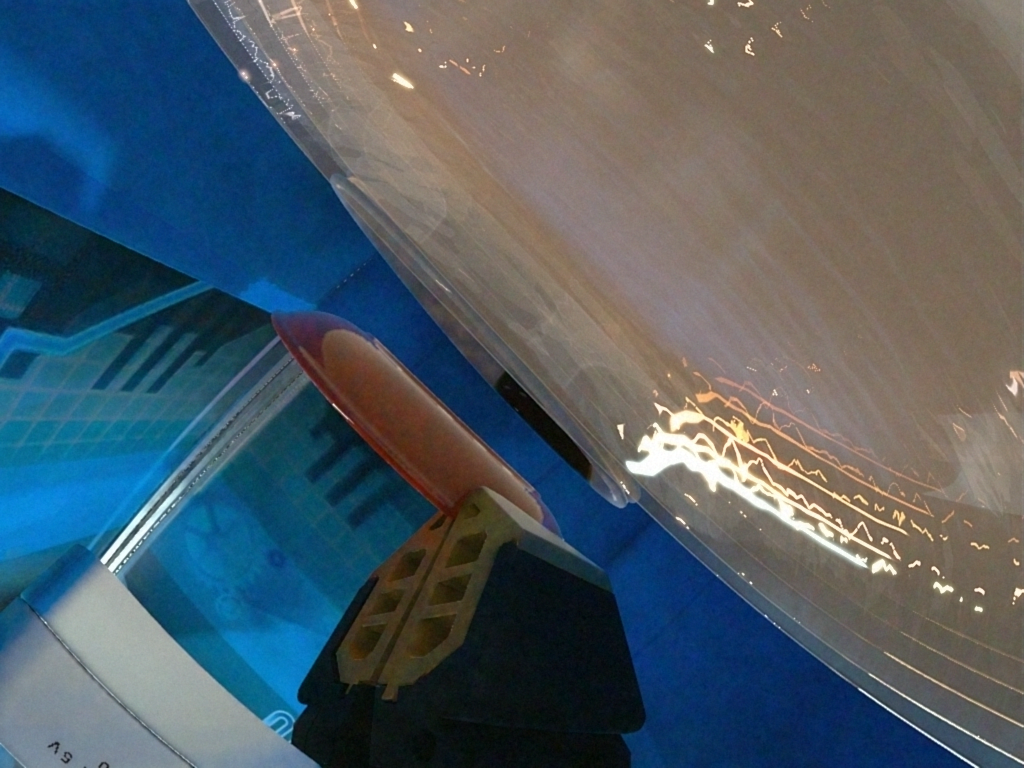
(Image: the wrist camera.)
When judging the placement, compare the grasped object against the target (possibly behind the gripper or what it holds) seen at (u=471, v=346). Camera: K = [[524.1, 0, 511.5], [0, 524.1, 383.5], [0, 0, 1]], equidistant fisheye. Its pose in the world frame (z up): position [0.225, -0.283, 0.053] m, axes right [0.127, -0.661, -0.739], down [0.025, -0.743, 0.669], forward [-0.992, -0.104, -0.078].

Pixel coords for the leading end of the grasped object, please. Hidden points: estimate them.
(454, 414)
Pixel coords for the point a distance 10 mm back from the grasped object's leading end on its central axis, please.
(436, 433)
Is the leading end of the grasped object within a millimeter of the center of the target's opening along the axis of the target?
no
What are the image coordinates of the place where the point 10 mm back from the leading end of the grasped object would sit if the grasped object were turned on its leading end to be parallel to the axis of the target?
(434, 431)
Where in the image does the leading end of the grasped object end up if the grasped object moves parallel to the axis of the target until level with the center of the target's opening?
(495, 377)
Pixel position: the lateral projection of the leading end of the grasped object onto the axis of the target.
(426, 386)
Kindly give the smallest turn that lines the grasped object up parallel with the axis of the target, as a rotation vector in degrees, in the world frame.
[-4, -3, 0]
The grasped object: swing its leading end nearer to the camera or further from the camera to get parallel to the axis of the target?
nearer
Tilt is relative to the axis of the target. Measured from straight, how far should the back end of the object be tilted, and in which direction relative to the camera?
3°, away from the camera
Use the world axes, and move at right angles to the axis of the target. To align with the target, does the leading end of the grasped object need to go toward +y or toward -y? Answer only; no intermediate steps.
+y
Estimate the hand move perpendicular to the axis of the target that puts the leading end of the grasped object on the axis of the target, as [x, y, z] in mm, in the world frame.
[15.3, 15.0, 0.0]
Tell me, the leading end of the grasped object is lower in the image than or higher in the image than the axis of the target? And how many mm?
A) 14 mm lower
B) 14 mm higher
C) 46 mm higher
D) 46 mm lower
A
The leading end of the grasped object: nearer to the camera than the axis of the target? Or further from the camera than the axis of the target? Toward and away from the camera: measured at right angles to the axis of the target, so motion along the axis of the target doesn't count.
further
